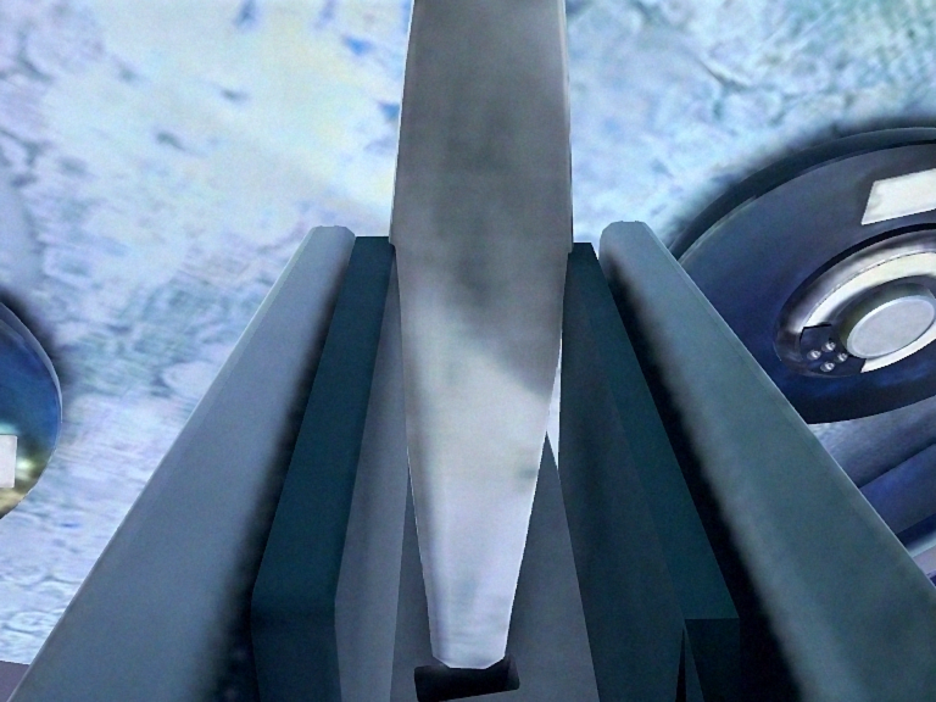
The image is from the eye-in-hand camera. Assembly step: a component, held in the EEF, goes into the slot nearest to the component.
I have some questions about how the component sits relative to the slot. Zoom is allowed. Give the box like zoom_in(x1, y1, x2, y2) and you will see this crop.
zoom_in(340, 422, 620, 702)
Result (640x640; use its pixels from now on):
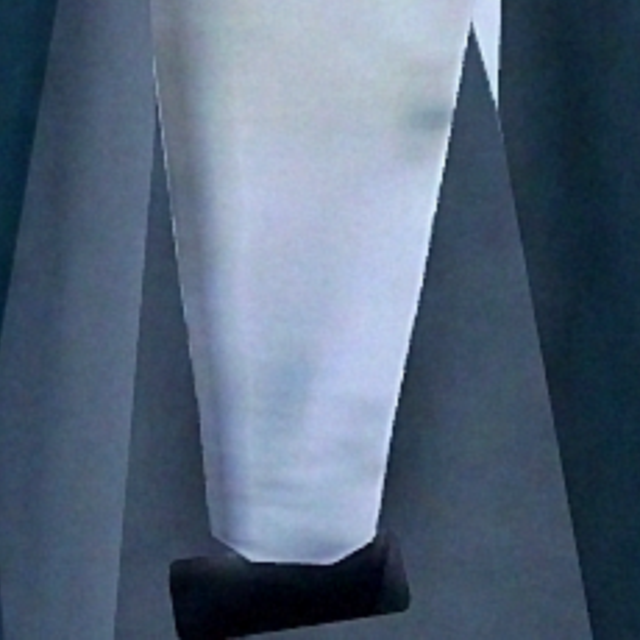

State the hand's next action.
Swing the component's back end 3° right, pivoting on its leading end. Roll it 12° counterclockwise, as seen from its back end. Shift the component 2 mm toward the camera. Then slide it straight in.
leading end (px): (292, 543)
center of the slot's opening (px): (289, 585)
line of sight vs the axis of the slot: 22°
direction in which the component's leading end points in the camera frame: [-0.01, 0.66, 0.75]
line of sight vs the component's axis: 24°
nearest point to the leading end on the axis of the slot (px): (291, 570)
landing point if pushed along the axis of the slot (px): (289, 558)
